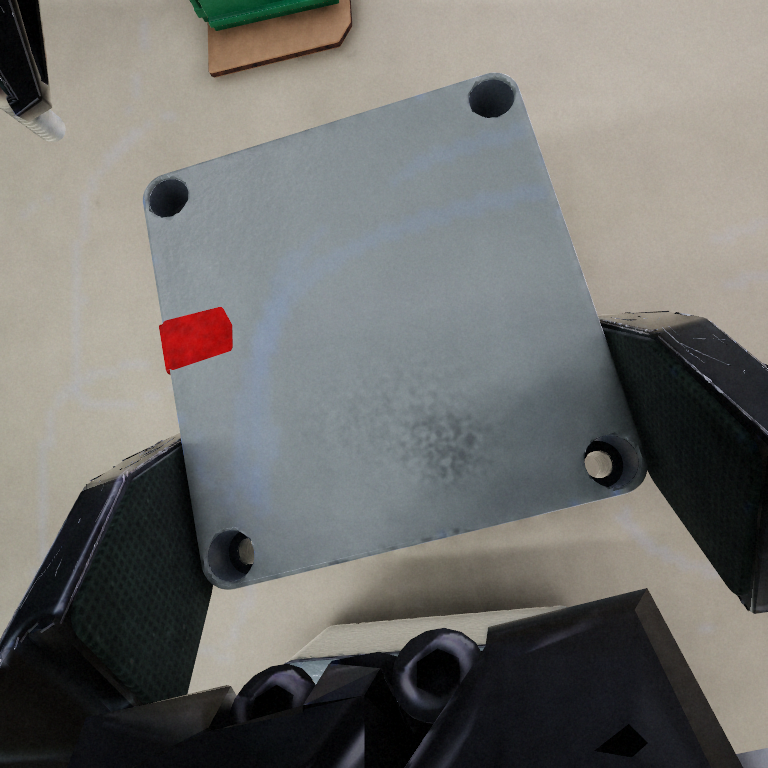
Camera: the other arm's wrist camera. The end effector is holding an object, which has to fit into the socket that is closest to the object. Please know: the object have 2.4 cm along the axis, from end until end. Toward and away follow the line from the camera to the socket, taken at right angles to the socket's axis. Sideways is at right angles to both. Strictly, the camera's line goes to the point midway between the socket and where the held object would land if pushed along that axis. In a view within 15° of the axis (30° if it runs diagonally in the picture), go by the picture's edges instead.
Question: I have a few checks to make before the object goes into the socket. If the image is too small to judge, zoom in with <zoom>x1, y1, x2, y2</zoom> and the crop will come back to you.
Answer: <zoom>0, 50, 300, 350</zoom>
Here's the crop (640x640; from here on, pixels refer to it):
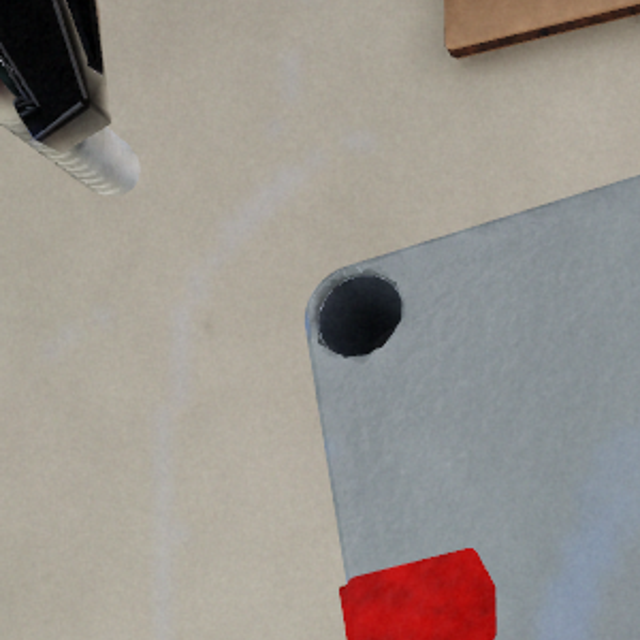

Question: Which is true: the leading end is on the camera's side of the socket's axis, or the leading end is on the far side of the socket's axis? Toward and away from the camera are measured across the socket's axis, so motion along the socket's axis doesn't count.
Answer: Far side

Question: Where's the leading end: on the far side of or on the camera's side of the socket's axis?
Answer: Far side

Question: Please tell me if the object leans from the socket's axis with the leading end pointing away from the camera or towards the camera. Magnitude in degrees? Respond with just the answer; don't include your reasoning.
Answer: Away, 12°

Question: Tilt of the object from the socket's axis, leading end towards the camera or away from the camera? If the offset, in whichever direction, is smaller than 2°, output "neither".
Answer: Away

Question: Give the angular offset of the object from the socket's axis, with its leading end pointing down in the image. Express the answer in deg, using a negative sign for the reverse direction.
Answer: -1

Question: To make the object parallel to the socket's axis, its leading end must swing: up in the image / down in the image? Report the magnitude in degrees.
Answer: Down, 1°
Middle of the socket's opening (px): (357, 312)
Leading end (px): (117, 173)
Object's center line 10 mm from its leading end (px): (24, 101)
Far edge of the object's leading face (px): (95, 153)
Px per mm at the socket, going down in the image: 11.2
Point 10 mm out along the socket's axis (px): (293, 252)
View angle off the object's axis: 37°
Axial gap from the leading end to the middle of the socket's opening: 22.8 mm
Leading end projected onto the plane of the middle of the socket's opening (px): (297, 326)
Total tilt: 12°
